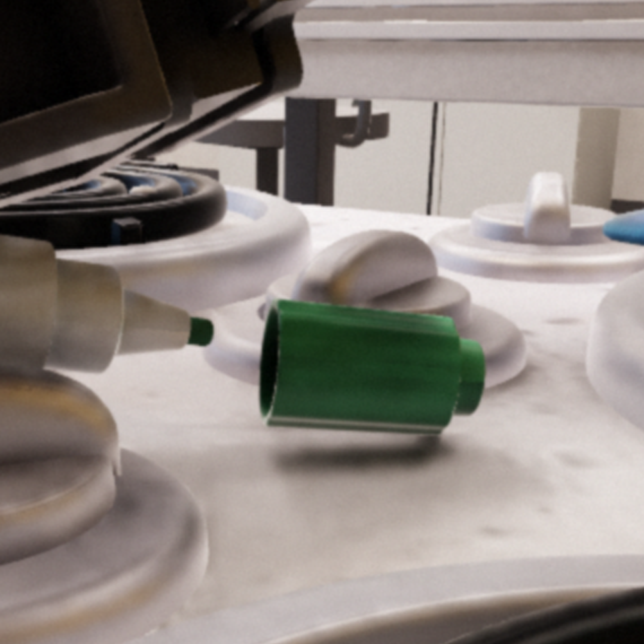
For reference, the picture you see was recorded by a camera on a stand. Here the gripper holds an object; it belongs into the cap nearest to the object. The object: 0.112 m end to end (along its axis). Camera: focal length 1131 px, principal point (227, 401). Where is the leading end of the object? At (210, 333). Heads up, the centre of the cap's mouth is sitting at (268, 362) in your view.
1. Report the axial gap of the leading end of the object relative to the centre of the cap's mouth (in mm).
7.8 mm
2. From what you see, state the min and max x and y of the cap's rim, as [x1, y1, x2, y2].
[259, 307, 278, 416]
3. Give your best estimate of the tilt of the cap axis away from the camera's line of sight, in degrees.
81 degrees
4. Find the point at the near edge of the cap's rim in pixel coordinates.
(277, 363)
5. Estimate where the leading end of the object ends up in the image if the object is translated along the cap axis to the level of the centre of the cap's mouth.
(270, 338)
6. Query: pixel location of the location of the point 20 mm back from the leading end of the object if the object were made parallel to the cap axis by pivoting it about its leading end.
(53, 320)
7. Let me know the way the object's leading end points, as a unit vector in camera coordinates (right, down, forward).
[0.93, 0.09, 0.36]
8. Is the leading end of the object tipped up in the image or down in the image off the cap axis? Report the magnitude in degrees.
Down, 2 degrees
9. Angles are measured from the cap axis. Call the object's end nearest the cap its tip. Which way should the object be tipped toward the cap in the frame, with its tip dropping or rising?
rising
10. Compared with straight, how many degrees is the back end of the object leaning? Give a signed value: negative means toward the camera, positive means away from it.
-14°
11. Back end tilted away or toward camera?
toward
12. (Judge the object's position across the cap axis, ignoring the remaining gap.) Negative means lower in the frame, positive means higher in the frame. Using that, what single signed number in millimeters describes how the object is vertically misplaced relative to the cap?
+3.1 mm
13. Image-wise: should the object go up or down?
Down
